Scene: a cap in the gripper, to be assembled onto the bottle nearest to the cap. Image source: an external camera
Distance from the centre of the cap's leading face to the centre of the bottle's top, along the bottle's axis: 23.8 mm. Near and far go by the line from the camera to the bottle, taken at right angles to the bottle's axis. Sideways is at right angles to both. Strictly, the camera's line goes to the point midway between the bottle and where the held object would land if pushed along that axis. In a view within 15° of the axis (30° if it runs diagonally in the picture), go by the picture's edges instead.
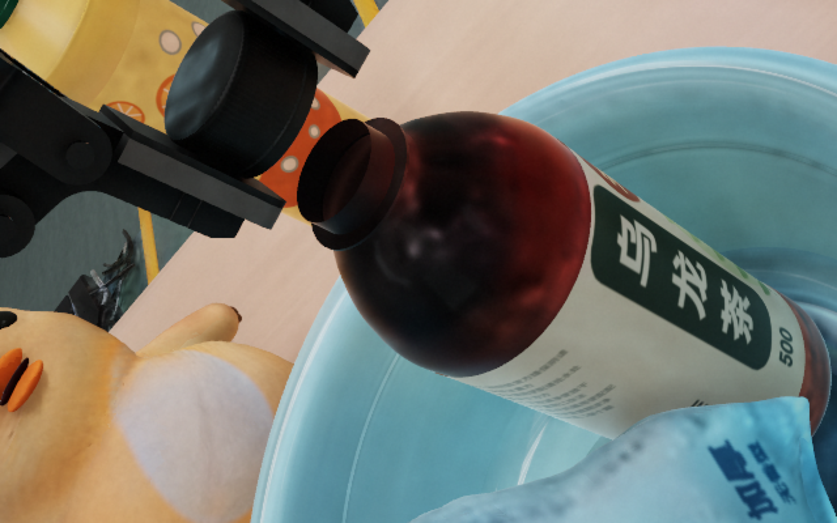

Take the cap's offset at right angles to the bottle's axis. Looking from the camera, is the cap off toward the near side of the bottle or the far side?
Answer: Far side

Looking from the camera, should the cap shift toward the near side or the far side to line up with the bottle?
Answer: Near side

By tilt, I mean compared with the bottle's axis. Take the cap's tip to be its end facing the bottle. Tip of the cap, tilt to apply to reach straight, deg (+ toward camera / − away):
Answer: -2°
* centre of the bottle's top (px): (355,182)
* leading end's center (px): (272,112)
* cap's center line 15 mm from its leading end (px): (212,79)
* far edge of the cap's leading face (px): (245,99)
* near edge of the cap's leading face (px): (302,127)
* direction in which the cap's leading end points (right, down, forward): [0.72, 0.36, 0.60]
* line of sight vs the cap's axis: 65°
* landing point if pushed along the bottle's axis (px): (356,158)
